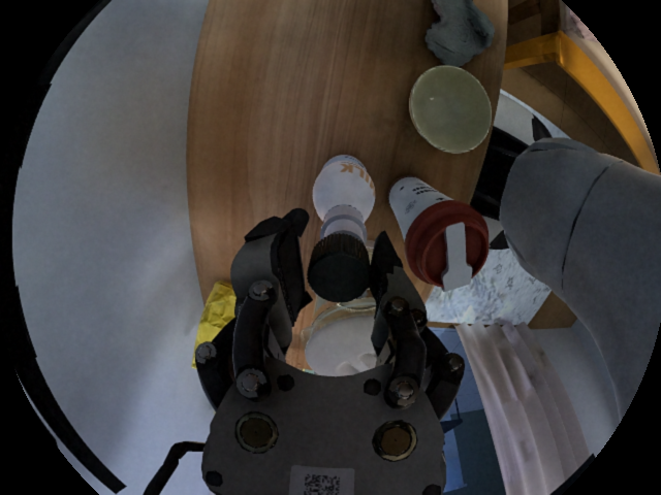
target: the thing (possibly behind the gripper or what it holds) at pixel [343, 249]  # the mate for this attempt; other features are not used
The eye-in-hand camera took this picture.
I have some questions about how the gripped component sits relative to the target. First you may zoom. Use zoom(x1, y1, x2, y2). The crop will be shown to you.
zoom(280, 190, 390, 300)
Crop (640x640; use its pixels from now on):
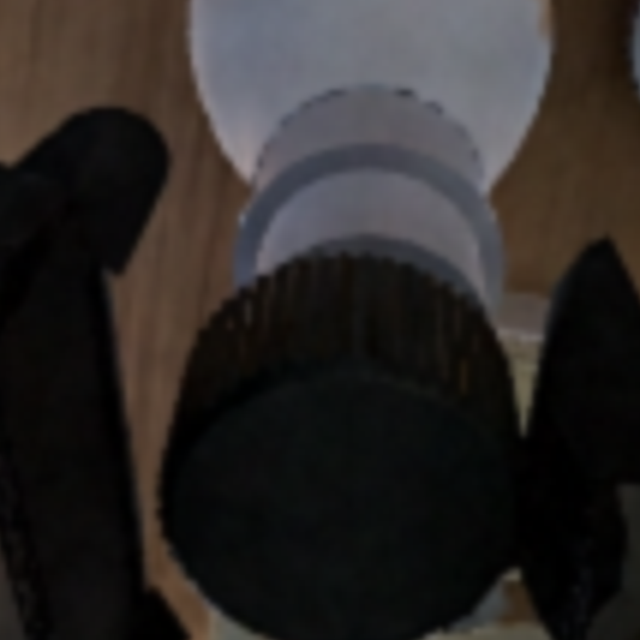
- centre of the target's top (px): [368, 347]
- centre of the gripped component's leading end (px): [348, 402]
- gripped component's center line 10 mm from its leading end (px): [345, 462]
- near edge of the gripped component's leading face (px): [351, 251]
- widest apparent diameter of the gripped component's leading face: 332 px
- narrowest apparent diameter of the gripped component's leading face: 282 px
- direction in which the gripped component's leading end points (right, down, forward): [0.05, -0.48, 0.87]
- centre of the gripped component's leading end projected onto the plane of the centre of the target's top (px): [351, 322]
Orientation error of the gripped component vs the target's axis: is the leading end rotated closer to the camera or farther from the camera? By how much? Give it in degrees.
0°
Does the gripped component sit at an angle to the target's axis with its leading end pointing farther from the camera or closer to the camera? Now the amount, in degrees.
0°
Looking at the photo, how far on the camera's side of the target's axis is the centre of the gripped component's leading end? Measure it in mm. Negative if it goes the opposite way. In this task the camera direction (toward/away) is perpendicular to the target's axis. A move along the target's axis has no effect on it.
3.0
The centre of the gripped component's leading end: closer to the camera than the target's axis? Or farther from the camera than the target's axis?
closer
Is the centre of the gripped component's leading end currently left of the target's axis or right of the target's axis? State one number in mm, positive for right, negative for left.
-1.9
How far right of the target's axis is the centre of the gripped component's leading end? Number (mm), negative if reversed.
-1.9
